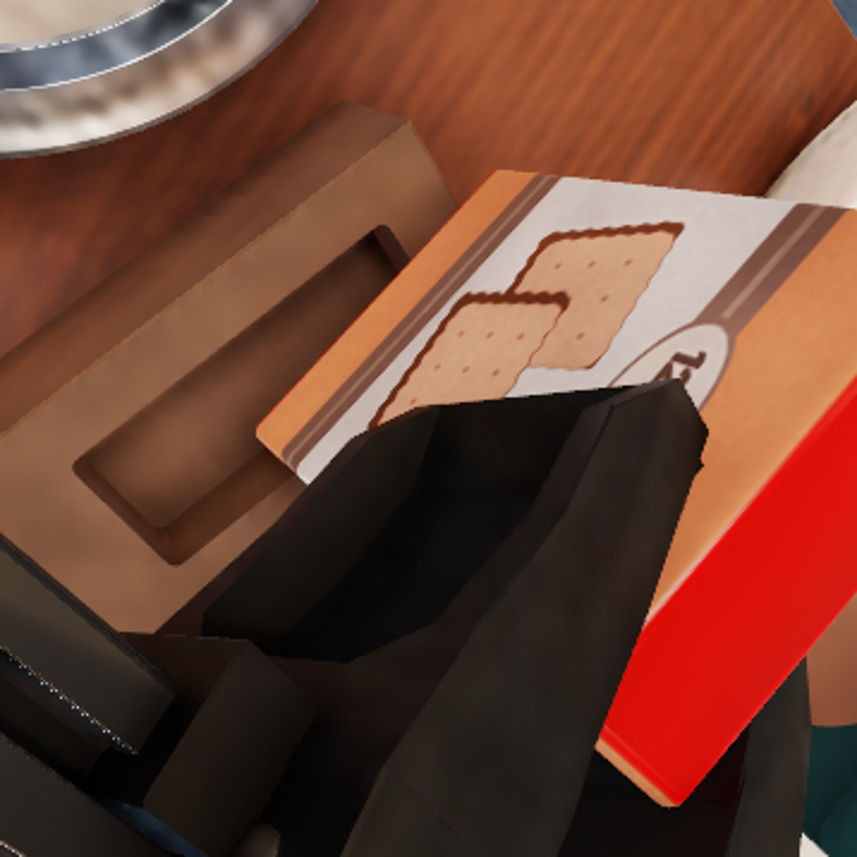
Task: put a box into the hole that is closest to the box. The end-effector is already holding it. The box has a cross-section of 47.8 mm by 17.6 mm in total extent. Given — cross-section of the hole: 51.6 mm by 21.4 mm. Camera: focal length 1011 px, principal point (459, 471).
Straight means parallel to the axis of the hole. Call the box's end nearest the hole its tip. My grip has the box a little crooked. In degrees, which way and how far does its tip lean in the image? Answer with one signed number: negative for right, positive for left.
3°

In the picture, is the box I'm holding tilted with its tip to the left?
Yes

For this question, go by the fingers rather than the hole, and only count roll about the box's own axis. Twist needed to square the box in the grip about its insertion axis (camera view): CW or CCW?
CW

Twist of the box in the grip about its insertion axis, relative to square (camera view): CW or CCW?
CCW

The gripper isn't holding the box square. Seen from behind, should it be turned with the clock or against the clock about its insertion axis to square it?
It should be turned with the clock.

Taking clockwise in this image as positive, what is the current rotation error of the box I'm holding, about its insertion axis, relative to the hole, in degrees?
-7°

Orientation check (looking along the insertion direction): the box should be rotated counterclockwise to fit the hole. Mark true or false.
False

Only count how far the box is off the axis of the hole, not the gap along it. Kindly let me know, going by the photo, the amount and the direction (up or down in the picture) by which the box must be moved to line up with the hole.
Down, 7 mm

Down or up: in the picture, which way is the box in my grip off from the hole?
up

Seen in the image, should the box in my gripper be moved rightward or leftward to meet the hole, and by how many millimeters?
Leftward, 19 mm

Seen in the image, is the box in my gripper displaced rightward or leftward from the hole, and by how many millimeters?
Rightward, 19 mm

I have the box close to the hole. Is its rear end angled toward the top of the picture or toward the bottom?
Top
